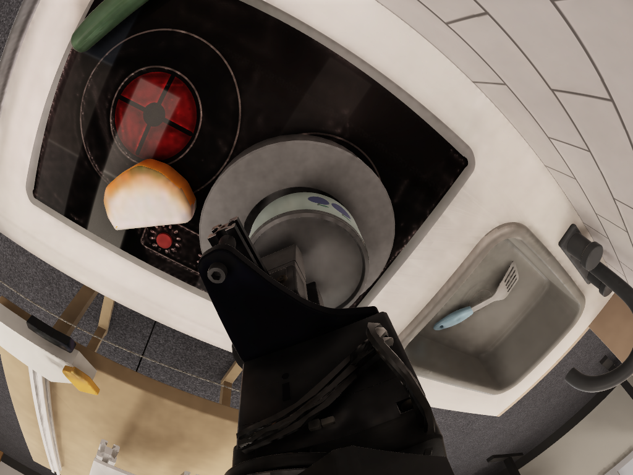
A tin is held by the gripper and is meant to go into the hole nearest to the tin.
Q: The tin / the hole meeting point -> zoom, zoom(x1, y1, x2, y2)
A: zoom(190, 140, 390, 340)
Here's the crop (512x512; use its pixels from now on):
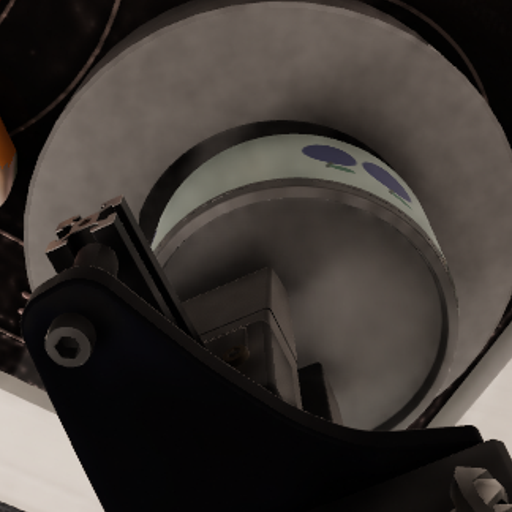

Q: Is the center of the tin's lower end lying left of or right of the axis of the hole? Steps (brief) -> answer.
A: Leading end at (293, 271), hole at (278, 260)
Gap along the axis ≈ 4.9 mm
Pushed straight in, it lands at (291, 261)
Its miss has a component of 12.9 px right
Scale that way ≈ 4.37 px/mm
Offset = 12.9 / 4.37 = 3.0 mm
=> Right

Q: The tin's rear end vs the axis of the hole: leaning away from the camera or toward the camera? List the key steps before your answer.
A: Leading end at (293, 271)
30 mm back along its center line: (296, 340)
If it were straight, that would be at (306, 344)
The difference has a component of 5.3 px toward the camera
At about 4.35 px/mm, that's 5.3 / 4.35 = 1.2 mm
Its rear end leans asin(1.2 / 30) = 2° that way, so its leading end points away from the camera
=> Toward

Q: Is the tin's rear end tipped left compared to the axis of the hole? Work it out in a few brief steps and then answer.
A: Leading end at (293, 271)
30 mm back along its center line: (296, 340)
If it were straight, that would be at (306, 344)
The difference has a component of 9.1 px left
At about 5.22 px/mm, that's 9.1 / 5.22 = 1.7 mm
Its rear end leans asin(1.7 / 30) = 3° that way, so its leading end points right
=> Yes

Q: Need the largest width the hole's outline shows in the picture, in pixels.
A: 290 px

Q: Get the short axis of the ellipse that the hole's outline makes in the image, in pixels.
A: 258 px

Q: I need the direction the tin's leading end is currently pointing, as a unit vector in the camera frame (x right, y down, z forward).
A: [-0.05, -0.42, 0.91]

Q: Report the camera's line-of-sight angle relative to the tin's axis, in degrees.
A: 26°

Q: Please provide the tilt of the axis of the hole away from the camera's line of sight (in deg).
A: 28°

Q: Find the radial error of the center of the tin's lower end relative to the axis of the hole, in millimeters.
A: 3.0 mm
